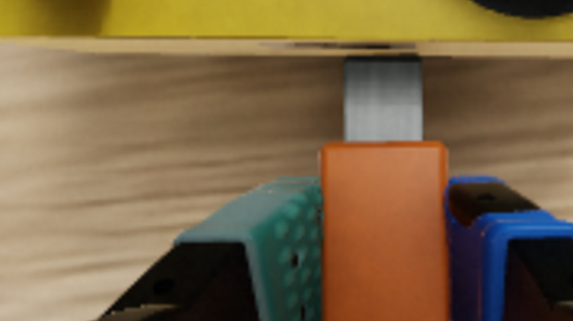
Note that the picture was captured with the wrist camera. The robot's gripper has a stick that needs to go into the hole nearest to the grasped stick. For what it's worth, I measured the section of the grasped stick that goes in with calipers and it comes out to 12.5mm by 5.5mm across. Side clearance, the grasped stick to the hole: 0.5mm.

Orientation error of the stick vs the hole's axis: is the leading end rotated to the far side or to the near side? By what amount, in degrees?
Far side, 10°
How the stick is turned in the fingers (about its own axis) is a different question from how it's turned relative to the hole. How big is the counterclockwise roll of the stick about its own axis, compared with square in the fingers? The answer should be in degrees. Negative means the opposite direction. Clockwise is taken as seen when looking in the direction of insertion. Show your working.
Across its leading end, its midline runs from (344, 56) to (422, 55)
Square in the fingers, that would run from (344, 56) to (422, 55)
So it's rolled about 0°
Answer: 0
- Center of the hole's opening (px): (339, 45)
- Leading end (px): (383, 56)
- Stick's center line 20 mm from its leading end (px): (385, 180)
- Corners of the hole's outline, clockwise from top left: (287, 44), (384, 44), (387, 47), (296, 47)
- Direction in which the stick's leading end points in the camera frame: [-0.01, -1.00, 0.02]
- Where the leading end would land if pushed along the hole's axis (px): (383, 47)
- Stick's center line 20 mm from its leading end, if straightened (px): (383, 179)
